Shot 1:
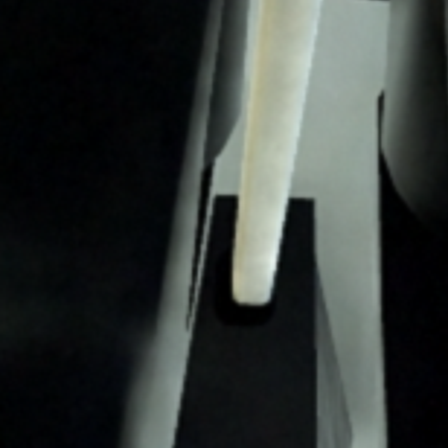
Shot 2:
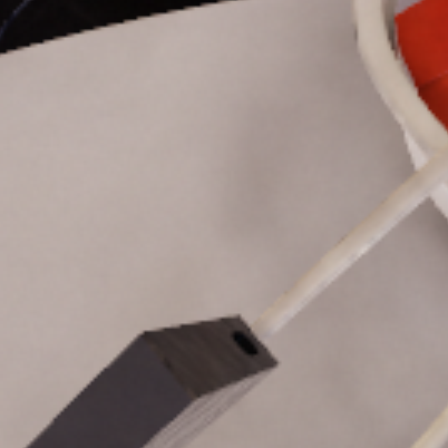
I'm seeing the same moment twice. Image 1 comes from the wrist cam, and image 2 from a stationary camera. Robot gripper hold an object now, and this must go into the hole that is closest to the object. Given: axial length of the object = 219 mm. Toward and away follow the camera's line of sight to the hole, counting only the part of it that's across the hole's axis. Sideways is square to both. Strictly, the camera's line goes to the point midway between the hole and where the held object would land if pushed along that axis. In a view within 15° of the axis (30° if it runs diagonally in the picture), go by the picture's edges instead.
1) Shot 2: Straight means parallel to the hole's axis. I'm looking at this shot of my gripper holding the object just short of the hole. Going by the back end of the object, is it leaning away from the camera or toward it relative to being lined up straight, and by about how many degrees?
Toward the camera, 4°
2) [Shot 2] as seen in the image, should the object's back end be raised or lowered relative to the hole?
it should be lowered.
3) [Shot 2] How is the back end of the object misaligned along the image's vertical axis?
Tilted up
